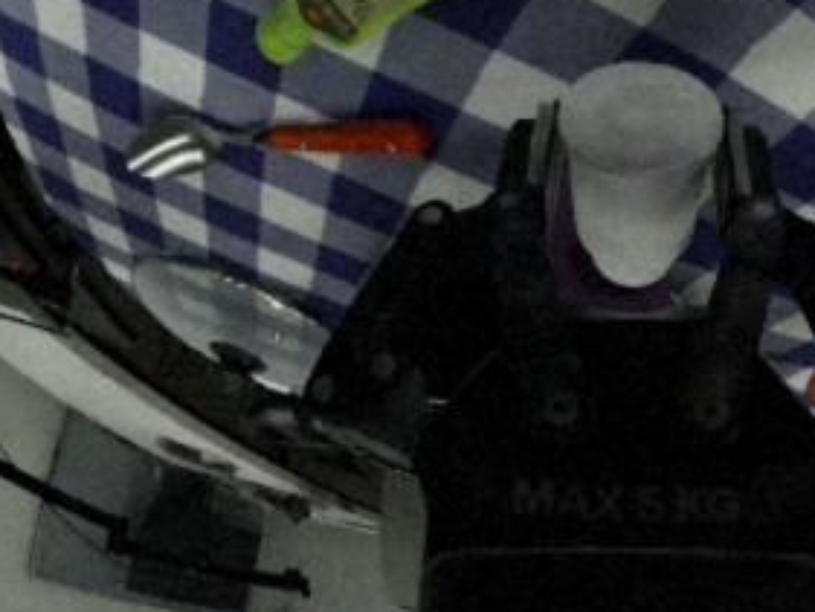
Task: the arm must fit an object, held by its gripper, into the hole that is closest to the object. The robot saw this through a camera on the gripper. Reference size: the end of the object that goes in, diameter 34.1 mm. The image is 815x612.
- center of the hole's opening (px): [611, 258]
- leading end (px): [632, 255]
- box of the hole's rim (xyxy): [568, 223, 653, 296]
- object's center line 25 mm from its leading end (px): [635, 213]
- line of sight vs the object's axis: 34°
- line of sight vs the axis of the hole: 34°
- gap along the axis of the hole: 36.5 mm
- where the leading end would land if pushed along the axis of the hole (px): [616, 302]
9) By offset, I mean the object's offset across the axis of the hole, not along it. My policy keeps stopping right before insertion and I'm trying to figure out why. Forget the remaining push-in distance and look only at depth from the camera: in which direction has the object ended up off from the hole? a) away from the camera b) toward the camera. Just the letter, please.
b
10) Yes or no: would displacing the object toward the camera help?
No
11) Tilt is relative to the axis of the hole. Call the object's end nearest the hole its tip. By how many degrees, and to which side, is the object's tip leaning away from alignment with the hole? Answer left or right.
9 degrees, right
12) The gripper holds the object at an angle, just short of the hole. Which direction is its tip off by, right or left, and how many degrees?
Right, 9 degrees
